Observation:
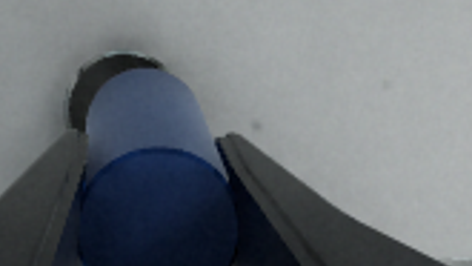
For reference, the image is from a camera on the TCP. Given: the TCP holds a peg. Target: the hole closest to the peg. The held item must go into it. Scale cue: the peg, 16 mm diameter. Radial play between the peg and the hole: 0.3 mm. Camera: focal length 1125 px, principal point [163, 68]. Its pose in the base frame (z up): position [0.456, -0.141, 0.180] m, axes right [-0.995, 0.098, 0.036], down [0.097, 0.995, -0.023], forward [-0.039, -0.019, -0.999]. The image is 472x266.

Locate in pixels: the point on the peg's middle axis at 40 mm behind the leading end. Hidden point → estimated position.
[155, 202]
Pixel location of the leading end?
[144, 124]
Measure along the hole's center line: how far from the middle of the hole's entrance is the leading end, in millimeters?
Unclear from nearly end-on: probably 0 to 11 mm. A look from the side would settle it.
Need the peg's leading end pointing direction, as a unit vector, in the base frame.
[-0.01, -0.17, -0.98]
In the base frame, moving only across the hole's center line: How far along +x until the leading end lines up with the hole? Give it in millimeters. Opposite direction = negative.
3
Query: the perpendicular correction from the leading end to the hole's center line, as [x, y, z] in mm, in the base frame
[2.7, -2.2, 0.0]
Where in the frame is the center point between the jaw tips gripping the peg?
[145, 158]
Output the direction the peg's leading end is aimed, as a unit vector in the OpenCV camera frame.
[-0.04, -0.15, 0.99]
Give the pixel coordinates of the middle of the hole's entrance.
[123, 109]
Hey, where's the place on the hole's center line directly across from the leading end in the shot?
[123, 110]
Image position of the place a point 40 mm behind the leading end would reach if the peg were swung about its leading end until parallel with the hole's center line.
[152, 134]
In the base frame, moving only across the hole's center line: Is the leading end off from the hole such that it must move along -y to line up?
yes
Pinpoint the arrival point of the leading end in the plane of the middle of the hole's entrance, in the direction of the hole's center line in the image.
[144, 123]
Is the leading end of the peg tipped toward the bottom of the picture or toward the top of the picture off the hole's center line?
up
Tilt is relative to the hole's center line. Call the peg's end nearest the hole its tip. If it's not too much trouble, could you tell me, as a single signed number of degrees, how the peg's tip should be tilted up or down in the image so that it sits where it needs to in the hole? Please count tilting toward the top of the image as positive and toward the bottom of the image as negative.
-10.1°
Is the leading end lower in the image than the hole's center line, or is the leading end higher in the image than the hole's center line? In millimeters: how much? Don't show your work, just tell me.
lower, 2 mm
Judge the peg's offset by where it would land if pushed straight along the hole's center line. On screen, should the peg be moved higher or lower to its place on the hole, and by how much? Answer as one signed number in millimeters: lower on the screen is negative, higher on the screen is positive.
+2 mm
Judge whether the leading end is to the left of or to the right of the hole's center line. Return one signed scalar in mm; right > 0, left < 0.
3
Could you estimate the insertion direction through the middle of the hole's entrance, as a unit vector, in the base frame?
[0.00, 0.00, -1.00]
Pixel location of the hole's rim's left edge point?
[63, 109]
